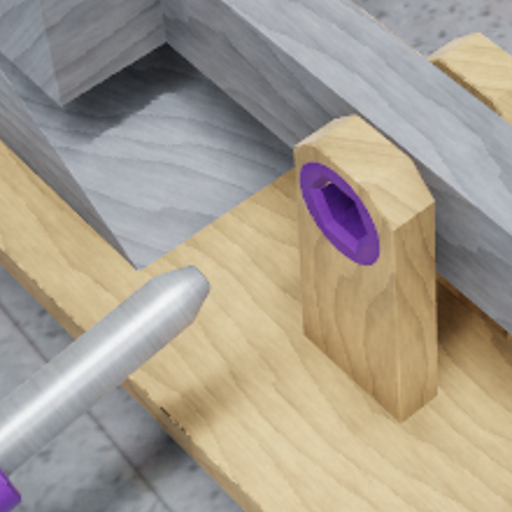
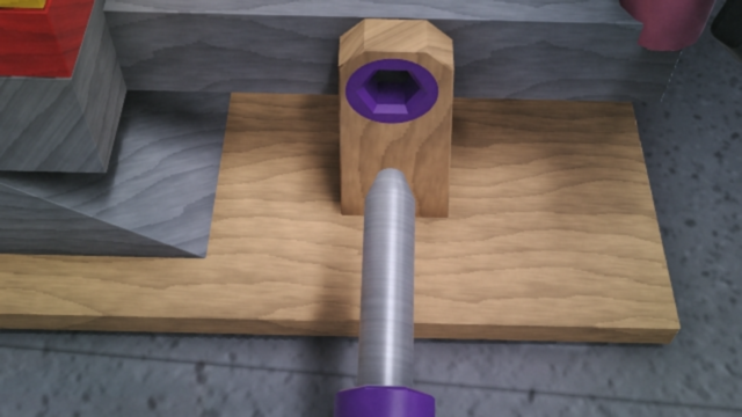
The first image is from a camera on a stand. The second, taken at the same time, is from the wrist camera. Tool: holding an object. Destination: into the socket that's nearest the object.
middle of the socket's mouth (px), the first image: (340, 213)
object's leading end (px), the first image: (201, 276)
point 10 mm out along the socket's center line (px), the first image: (286, 251)
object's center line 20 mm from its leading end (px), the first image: (84, 373)
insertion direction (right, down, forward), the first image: [0.74, -0.56, 0.37]
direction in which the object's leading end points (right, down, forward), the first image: [0.74, -0.64, 0.21]
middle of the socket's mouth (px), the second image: (392, 91)
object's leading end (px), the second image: (390, 173)
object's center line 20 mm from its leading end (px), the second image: (387, 290)
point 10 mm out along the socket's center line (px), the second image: (391, 133)
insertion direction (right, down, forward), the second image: [0.02, -0.81, 0.58]
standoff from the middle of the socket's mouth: 24 mm
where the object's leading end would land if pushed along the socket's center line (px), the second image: (391, 65)
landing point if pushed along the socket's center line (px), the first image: (338, 182)
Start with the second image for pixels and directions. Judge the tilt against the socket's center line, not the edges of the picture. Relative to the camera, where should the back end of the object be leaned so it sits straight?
Toward the camera
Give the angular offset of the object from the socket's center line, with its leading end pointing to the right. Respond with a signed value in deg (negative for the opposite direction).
1
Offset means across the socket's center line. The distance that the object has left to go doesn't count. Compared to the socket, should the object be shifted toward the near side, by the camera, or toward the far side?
Toward the far side, 7 mm.
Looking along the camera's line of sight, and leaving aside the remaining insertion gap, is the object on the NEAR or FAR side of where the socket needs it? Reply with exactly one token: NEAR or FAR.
NEAR
